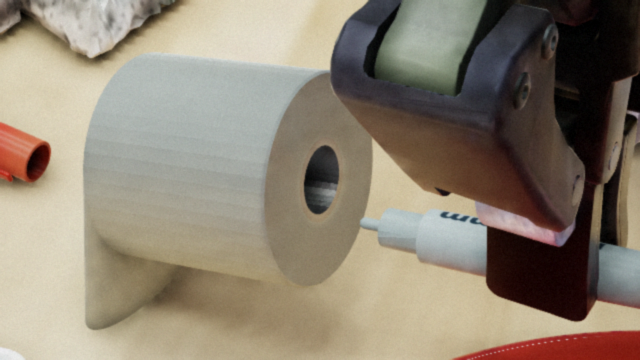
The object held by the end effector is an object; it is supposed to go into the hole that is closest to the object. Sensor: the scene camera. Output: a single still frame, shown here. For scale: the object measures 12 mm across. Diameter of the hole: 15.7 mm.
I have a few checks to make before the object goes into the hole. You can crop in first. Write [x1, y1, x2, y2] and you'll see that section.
[210, 40, 530, 360]
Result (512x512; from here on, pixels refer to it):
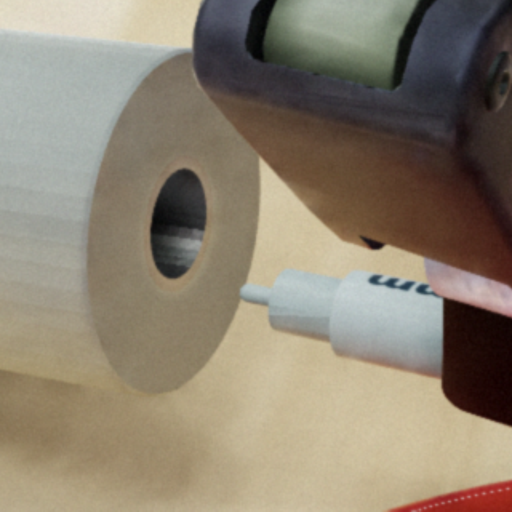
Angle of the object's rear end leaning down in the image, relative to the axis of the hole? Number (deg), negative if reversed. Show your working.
Leading end at [240, 291]
20 mm back along its center line: [372, 318]
If it were straight, that would be at [372, 312]
The difference has a component of 6.2 px down in the image
At about 7.53 px/mm, that's 6.2 / 7.53 = 0.8 mm
Its rear end leans asin(0.8 / 20) = 2° that way, so its leading end points up in the image
So: 2
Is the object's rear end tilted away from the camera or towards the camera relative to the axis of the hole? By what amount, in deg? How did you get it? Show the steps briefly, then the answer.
Leading end at [240, 291]
20 mm back along its center line: [372, 318]
If it were straight, that would be at [372, 312]
The difference has a component of 0.5 px away from the camera
At about 3.09 px/mm, that's 0.5 / 3.09 = 0.2 mm
Its rear end leans asin(0.2 / 20) = 1° that way, so its leading end points towards the camera
So: away, 1 degree
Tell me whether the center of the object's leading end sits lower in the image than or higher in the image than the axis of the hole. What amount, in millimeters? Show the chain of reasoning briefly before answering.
Leading end at [240, 291], hole at [178, 223]
Gap along the axis ≈ 13.2 mm
Pushed straight in, it lands at [157, 278]
Its miss has a component of 56.8 px down in the image
Scale that way ≈ 7.13 px/mm
Offset = 56.8 / 7.13 = 8.0 mm
So: lower, 8.0 mm
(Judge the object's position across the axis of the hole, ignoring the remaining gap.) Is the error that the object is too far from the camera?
No
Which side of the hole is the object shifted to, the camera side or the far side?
The camera side, 3.7 mm.
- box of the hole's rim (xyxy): [150, 168, 206, 279]
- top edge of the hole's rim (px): [187, 168]
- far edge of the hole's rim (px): [205, 228]
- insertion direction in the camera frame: [-0.86, -0.13, 0.49]
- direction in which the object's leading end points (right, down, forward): [-0.86, -0.17, 0.48]
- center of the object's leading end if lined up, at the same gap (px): [261, 235]
